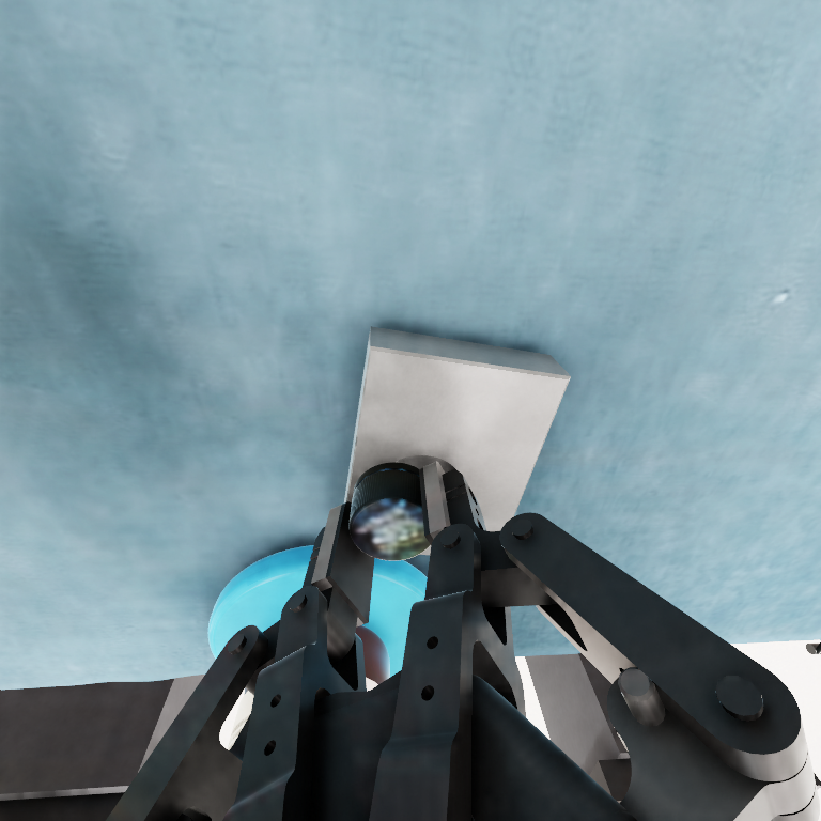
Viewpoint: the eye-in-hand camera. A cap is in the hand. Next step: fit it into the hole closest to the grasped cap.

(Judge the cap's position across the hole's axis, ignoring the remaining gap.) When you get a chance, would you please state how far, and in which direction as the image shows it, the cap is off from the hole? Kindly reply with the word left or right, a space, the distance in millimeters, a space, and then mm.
left 9.7 mm
